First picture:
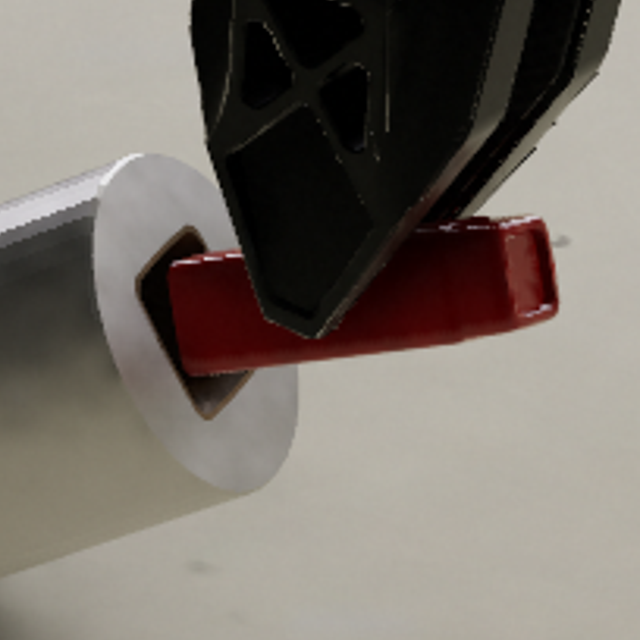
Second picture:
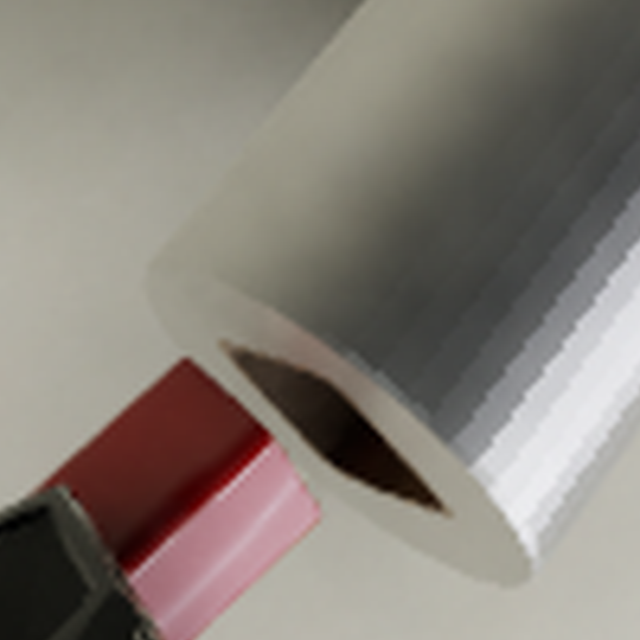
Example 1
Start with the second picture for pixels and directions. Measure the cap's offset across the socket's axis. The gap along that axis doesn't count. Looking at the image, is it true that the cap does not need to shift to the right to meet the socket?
No
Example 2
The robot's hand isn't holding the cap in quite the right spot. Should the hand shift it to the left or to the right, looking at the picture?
It should shift it to the right.
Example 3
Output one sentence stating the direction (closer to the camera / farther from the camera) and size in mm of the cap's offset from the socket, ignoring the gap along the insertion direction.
The cap is 5.2 mm closer to the camera.
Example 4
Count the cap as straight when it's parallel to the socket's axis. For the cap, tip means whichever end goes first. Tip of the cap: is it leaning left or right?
Right.
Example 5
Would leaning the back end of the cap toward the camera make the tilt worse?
No
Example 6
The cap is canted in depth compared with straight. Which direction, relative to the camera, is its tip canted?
Toward the camera
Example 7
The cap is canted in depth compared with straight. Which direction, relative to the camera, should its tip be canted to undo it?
Away from the camera
